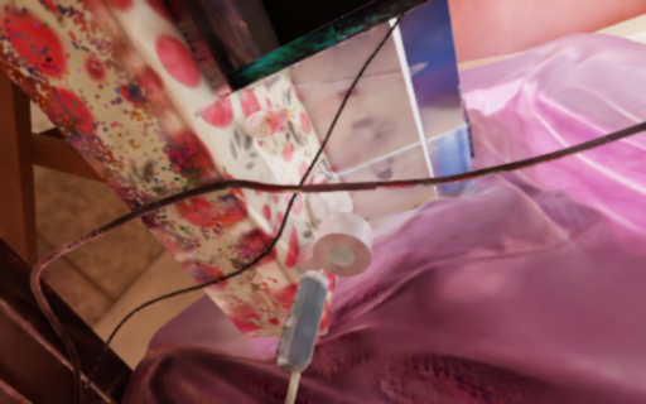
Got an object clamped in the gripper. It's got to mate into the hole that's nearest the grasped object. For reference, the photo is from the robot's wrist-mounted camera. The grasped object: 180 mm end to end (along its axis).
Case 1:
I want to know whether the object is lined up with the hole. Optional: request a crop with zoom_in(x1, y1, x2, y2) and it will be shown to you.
zoom_in(230, 150, 470, 390)
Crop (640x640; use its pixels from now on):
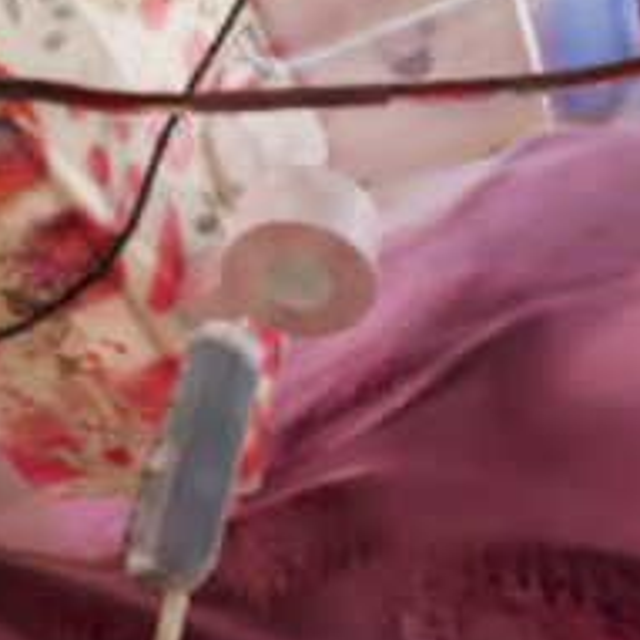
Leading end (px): [230, 336]
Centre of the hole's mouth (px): [296, 282]
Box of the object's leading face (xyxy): [199, 316, 262, 354]
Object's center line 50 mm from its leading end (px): [181, 519]
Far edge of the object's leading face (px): [227, 353]
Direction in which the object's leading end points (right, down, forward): [0.21, -0.66, 0.72]
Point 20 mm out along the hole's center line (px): [287, 328]
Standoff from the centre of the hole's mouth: 33.6 mm
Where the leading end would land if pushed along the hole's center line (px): [252, 257]
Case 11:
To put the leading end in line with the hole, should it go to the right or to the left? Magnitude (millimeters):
Right, 15.5 mm
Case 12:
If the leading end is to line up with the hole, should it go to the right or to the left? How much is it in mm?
Right, 15.5 mm
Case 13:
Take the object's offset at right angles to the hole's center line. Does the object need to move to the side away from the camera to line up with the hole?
Yes
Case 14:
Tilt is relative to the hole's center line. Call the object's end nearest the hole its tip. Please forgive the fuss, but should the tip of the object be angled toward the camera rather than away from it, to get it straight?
No
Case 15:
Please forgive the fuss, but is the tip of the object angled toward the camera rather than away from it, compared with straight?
Yes
